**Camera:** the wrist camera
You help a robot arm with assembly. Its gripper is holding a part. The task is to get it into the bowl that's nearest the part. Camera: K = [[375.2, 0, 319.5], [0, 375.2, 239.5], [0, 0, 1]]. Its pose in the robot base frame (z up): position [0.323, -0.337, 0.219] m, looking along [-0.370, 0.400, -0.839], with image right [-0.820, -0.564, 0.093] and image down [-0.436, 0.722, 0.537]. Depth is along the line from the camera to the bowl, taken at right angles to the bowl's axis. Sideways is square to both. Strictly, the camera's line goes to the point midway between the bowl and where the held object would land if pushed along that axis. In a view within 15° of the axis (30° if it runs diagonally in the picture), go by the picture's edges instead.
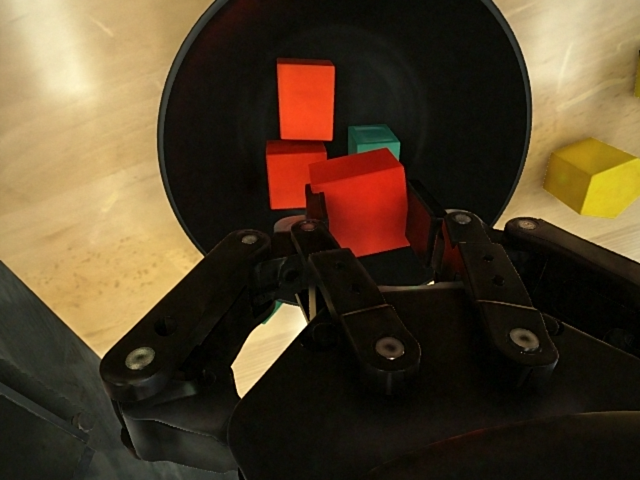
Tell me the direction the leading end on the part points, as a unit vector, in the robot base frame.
[-0.05, 0.04, -1.00]
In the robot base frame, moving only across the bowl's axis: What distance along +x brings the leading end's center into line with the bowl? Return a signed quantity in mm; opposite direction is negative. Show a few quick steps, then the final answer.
Move right ≈ 1.3 mm, along [-0.54, -0.84, 0.00]
Move farther from the camera ≈ -8.9 mm, along [-0.84, 0.54, 0.00]
x: 1.3 × -0.54 + -8.9 × -0.84 = 6.8 mm
Answer: 6.8
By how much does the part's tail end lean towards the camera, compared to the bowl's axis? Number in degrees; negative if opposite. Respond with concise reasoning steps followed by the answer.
Leading end at x=354, y=191
20 mm back along its center line: x=361, y=209
If it were straight, that would be at x=362, y=211
The difference has a component of 2.5 px closer to the camera
At about 2.01 px/mm, that's 2.5 / 2.01 = 1.2 mm
Its tail end leans asin(1.2 / 20) = 3° that way, so its leading end points farther from the camera
Answer: 3
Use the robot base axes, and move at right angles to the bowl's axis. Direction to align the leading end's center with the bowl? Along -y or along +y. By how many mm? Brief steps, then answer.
Move right ≈ 1.3 mm, along [-0.54, -0.84, 0.00]
Move farther from the camera ≈ -8.9 mm, along [-0.84, 0.54, 0.00]
y: 1.3 × -0.84 + -8.9 × 0.54 = -5.9 mm
Answer: -y, 5.9 mm
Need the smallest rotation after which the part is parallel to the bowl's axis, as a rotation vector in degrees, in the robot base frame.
[-2, -3, 0]
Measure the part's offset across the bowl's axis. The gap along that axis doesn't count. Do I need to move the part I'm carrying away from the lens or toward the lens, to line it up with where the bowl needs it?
I need to move it toward the lens.
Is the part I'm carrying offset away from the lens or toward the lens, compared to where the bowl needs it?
It's offset away from the lens.
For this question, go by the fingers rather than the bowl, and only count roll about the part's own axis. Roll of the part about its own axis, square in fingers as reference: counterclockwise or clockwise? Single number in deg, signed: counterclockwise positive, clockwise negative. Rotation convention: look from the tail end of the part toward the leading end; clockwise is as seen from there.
12
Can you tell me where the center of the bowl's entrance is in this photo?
x=350, y=173
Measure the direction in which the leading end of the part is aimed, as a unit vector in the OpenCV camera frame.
[-0.07, -0.49, 0.87]
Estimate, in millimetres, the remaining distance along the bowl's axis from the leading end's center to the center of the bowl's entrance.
1.3 mm
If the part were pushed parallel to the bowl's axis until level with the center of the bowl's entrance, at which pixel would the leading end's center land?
x=353, y=190
